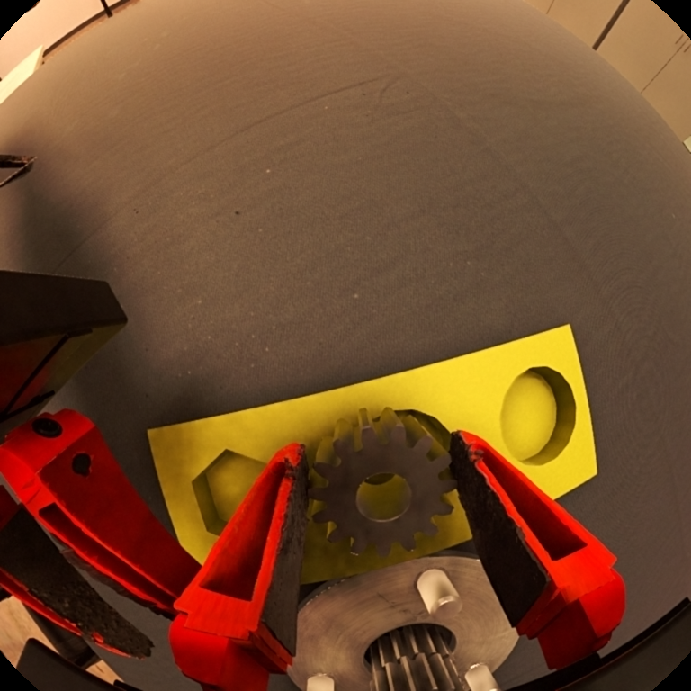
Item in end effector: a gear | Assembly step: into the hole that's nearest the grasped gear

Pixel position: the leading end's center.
x=376, y=465

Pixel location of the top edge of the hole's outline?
x=404, y=409

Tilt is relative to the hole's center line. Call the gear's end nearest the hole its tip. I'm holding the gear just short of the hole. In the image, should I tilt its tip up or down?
Down

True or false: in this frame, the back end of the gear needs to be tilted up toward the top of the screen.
True

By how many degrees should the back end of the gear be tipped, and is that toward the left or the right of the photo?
2°, toward the right.

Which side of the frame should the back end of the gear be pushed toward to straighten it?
Right

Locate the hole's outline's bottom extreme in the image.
x=402, y=519

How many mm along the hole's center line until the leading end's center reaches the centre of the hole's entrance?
6 mm

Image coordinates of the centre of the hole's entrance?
x=404, y=466

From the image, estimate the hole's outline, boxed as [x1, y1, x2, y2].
[345, 409, 457, 519]

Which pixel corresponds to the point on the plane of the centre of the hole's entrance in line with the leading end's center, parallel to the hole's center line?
x=374, y=461

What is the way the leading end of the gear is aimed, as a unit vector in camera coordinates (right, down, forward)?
[0.01, 0.01, 1.00]

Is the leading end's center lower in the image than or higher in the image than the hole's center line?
higher

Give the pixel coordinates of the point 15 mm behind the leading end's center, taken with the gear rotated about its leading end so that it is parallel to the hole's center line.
x=382, y=475

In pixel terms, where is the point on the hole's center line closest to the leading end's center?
x=407, y=470
